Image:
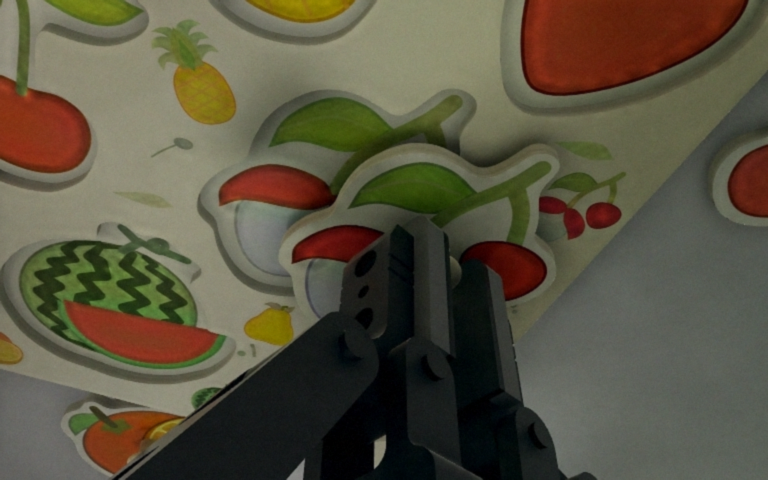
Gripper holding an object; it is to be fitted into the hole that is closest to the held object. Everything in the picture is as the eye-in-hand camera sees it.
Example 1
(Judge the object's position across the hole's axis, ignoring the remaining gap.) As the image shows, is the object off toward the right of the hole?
Yes

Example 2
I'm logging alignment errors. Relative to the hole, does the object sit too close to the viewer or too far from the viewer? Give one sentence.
It sits too far from the viewer.
